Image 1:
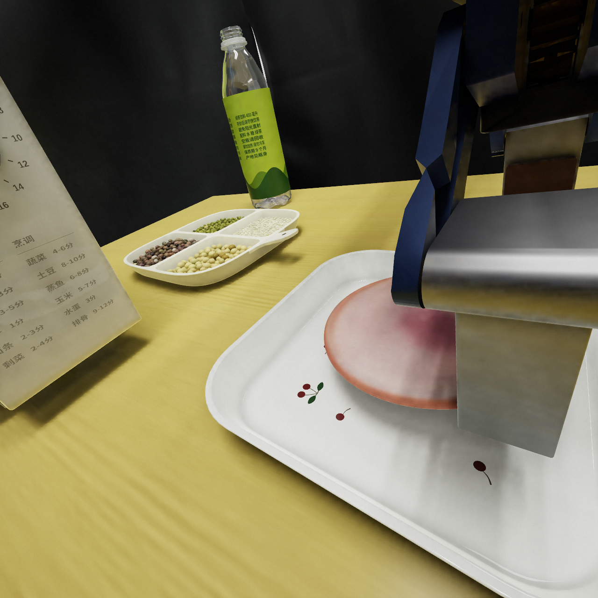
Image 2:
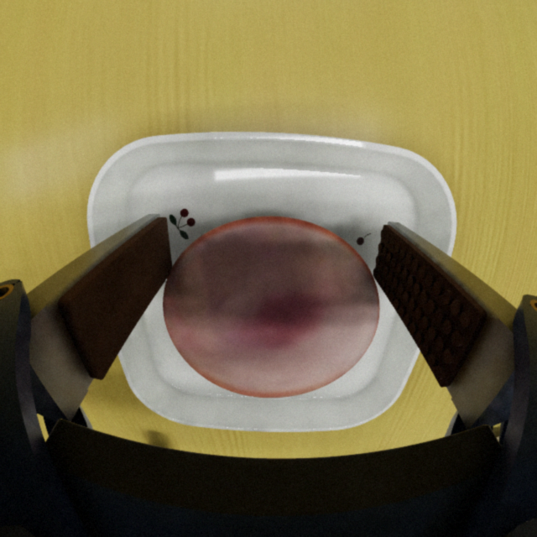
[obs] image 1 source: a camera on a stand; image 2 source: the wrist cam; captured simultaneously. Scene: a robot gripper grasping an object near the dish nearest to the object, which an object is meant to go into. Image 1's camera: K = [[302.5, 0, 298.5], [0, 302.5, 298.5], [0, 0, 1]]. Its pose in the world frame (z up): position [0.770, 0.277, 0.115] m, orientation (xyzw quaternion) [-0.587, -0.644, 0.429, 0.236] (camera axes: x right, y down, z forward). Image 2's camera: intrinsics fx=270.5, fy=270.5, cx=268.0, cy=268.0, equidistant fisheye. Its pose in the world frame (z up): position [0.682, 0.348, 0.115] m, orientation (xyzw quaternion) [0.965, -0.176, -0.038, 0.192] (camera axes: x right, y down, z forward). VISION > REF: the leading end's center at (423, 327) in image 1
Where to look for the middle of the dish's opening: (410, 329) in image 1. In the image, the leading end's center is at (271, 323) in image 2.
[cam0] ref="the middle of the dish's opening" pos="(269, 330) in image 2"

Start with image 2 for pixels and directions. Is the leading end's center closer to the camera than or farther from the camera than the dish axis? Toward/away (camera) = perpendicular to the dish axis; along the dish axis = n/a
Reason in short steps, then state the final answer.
Image 2: leading end at (271, 323), dish at (269, 330)
Image 1: leading end at (423, 327), dish at (410, 329)
Let g be the gap along the axis, d the offset away from image 2's camera, and s the offset to the right in image 2
s ≈ 0.7 mm
In image 2 it looks -2.9 mm out along the axis: 0.59 g + 0.81 d = -2.9
In image 1 it looks 5.5 mm across the axis (right is positive): -0.96 d - 0.27 s = 5.5
Solving: g = 3.2 mm, d = -5.9 mm
Final answer: closer
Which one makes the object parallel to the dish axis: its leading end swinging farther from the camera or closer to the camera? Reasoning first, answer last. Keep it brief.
If it were straight, the object would be seen about 34° from end-on
It's seen about 37° from end-on
Its rear end leans 37 - 34 = 3° farther from the camera, so its leading end points closer to the camera
Final answer: farther
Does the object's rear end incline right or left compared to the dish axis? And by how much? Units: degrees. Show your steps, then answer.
Leading end at (271, 323)
10 mm back along its center line: (271, 340)
If it were straight, that would be at (271, 339)
The difference has a component of 0.1 px left
At about 2.78 px/mm, that's 0.1 / 2.78 = 0.0 mm
Its rear end leans asin(0.0 / 10) = 0° that way
Final answer: 0°
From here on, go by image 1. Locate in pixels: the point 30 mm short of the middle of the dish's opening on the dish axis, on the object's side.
(409, 270)
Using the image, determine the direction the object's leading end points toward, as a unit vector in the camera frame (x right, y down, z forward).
[0.24, 0.84, 0.49]
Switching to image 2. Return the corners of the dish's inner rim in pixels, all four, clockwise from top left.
(86, 152), (462, 169), (382, 423), (145, 416)
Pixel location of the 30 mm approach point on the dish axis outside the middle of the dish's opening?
(269, 384)
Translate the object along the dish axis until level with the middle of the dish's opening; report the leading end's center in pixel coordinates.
(270, 319)
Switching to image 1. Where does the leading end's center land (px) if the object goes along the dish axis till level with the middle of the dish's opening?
(423, 333)
